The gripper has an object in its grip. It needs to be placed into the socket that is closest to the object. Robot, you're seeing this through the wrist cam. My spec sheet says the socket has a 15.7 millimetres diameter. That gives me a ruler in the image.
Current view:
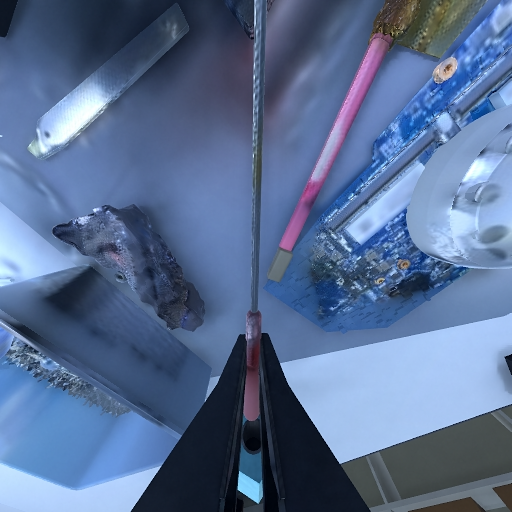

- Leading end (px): (251, 411)
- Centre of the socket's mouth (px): (253, 434)
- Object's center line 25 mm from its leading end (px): (252, 387)
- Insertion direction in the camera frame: [-0.02, 0.95, 0.32]
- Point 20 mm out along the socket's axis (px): (254, 418)
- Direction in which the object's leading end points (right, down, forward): [-0.02, 0.95, 0.31]
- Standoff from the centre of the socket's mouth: 23 mm
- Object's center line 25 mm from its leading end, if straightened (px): (251, 388)
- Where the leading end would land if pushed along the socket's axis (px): (251, 430)
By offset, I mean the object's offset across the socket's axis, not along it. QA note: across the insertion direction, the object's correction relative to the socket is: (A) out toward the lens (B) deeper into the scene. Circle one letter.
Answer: A
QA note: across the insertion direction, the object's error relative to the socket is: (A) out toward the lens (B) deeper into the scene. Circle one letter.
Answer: B
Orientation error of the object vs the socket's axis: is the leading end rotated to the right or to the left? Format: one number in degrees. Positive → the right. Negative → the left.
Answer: 0
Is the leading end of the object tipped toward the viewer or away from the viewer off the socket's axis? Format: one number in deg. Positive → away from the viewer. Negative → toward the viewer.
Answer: -1
